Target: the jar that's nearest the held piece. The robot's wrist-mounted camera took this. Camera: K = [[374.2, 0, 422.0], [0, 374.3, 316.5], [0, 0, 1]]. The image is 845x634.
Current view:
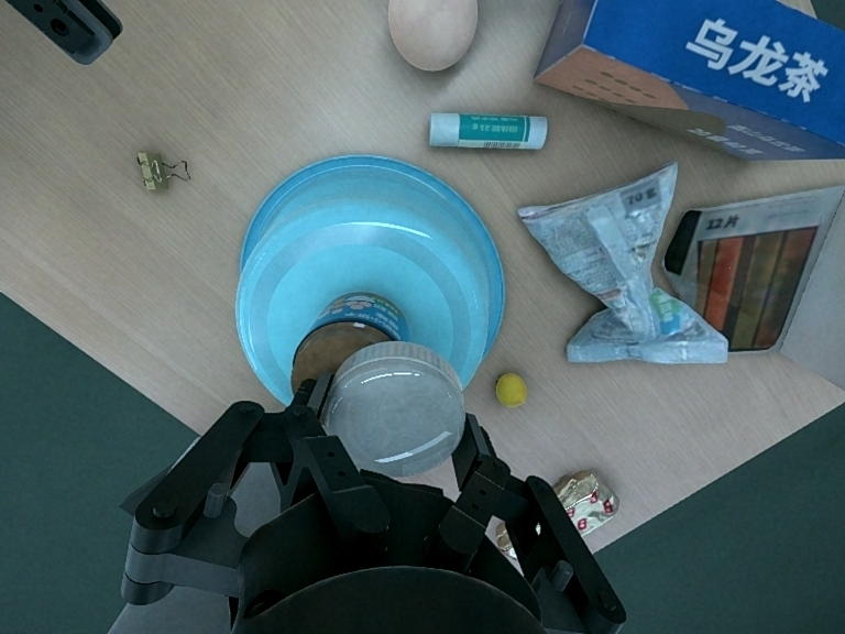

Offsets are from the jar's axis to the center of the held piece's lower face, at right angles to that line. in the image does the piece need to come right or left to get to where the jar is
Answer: left
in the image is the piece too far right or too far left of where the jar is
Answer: too far right
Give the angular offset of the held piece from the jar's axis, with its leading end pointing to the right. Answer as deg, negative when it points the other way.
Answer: -1
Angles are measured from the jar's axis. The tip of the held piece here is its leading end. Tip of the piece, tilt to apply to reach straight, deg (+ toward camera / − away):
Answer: -2°
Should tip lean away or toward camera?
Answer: away
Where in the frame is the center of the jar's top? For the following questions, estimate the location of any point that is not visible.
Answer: (347, 386)
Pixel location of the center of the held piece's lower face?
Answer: (397, 398)
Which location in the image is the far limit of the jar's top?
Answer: (339, 430)
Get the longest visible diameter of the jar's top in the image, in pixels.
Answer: 113 px
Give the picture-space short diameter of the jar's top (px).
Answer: 94 px
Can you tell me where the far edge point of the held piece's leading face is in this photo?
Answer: (385, 447)
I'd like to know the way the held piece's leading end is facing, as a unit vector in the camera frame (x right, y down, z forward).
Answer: [-0.02, -0.42, 0.91]
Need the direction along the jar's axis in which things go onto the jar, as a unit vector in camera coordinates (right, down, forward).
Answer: [-0.01, -0.38, 0.93]
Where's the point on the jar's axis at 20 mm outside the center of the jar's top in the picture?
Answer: (340, 407)
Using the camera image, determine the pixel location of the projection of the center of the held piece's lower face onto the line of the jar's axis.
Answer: (344, 395)
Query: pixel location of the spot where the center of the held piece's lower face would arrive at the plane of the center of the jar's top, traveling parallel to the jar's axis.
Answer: (397, 389)
